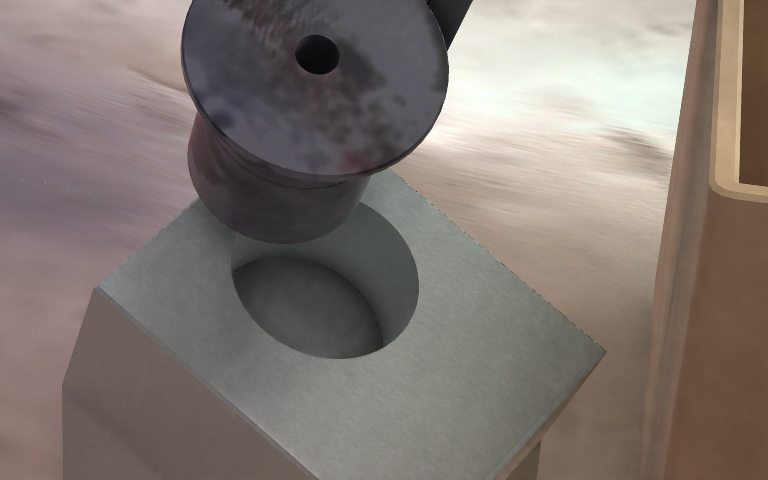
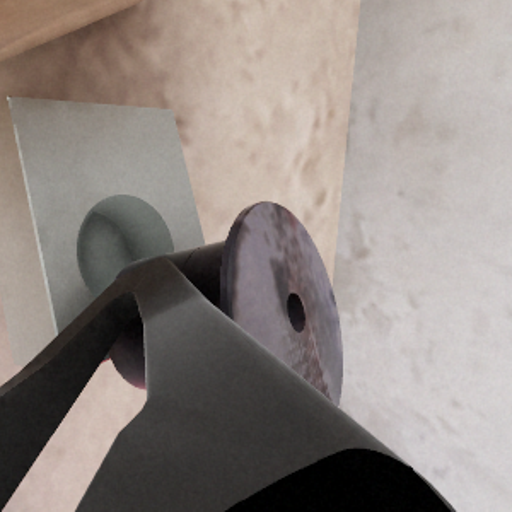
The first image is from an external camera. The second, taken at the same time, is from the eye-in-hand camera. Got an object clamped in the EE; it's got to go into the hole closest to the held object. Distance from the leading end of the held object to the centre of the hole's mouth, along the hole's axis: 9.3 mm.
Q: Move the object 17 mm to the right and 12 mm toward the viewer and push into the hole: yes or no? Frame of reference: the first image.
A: No. Tilt the object's back end 7 degrees away from the viewer, pivoting on its leading end. Then make that move, and guide it straight in.
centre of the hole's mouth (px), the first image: x=325, y=272
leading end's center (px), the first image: x=276, y=164
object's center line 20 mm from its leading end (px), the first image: x=294, y=116
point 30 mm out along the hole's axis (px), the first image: x=366, y=191
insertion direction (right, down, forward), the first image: [-0.27, 0.51, 0.82]
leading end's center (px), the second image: x=149, y=321
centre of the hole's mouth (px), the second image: x=130, y=251
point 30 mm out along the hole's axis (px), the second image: x=196, y=237
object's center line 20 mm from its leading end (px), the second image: x=205, y=317
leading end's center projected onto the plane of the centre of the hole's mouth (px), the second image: x=130, y=320
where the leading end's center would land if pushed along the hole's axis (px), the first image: x=266, y=189

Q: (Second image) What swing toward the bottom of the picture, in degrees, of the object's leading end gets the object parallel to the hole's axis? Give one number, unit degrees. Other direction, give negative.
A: -3

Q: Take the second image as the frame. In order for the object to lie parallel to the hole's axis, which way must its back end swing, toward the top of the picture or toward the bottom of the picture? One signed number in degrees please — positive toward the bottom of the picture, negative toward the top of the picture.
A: 3

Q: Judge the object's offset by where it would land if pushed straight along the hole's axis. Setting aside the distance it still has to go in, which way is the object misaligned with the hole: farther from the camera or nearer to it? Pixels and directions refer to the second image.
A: Nearer

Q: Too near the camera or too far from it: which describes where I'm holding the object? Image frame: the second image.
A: Too near the camera.
